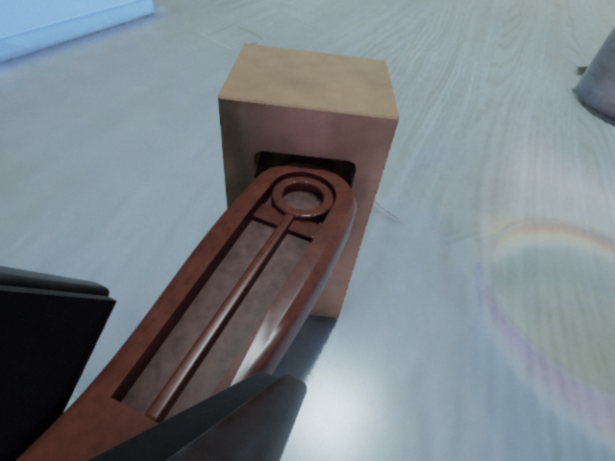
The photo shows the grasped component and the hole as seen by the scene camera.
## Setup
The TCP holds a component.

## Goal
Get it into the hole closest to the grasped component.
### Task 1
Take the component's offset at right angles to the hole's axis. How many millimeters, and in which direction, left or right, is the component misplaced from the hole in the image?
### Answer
4.9 mm, right
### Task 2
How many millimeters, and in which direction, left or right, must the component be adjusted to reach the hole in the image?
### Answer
4.9 mm, left
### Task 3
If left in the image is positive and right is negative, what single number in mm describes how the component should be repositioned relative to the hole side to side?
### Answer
+4.9 mm
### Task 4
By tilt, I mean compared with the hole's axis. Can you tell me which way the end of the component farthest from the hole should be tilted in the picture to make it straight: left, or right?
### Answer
Right
